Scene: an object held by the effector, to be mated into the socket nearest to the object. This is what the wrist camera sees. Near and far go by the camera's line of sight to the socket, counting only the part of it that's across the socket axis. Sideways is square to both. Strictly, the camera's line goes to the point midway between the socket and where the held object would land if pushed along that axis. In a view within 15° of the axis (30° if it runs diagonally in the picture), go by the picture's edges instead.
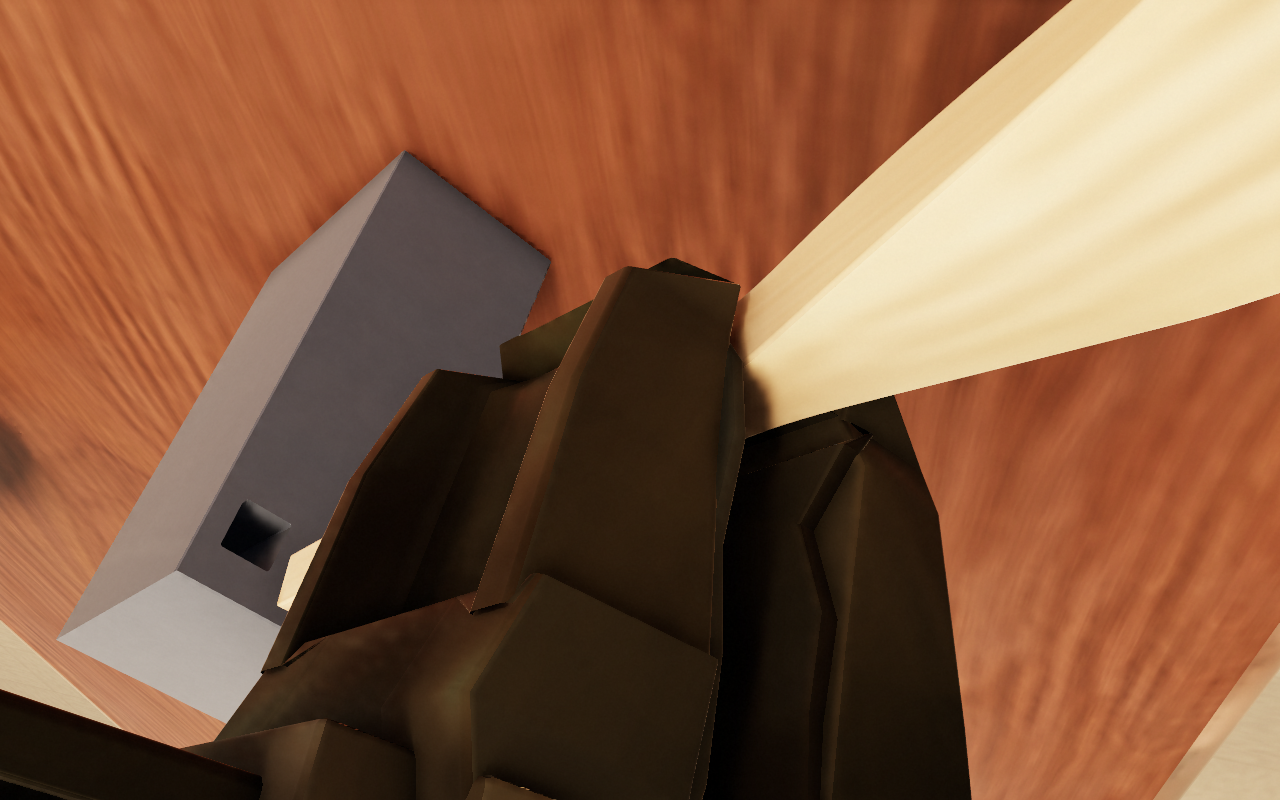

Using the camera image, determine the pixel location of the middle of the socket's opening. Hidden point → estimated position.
(256, 534)
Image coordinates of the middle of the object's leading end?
(309, 590)
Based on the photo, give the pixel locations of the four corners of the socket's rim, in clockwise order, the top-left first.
(245, 497), (292, 524), (268, 572), (219, 545)
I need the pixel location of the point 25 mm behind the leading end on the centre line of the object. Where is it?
(432, 530)
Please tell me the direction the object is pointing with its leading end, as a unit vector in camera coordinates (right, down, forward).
[-0.64, 0.32, 0.70]
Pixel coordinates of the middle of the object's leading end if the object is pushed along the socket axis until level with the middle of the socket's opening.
(213, 633)
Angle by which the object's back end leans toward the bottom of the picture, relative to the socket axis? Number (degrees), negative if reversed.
-1
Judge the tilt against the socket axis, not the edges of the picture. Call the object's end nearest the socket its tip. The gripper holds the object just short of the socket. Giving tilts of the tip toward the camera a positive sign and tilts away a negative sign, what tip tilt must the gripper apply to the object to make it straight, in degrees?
-2°
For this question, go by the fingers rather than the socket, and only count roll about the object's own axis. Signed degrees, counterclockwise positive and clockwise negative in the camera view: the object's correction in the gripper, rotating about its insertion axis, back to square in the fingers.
-2°
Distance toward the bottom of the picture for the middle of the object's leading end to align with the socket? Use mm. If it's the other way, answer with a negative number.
-8.4
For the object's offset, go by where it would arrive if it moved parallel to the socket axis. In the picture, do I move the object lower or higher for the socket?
Move it higher in the picture.
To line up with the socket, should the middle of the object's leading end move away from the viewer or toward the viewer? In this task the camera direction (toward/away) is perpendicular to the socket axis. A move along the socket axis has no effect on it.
Away
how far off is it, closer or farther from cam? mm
closer, 10.6 mm
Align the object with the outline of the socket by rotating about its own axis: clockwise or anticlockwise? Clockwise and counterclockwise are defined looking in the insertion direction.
Clockwise
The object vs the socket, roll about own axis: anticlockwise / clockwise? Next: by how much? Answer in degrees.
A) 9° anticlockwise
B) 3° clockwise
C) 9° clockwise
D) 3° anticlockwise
A
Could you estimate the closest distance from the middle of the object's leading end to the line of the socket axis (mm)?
13.5
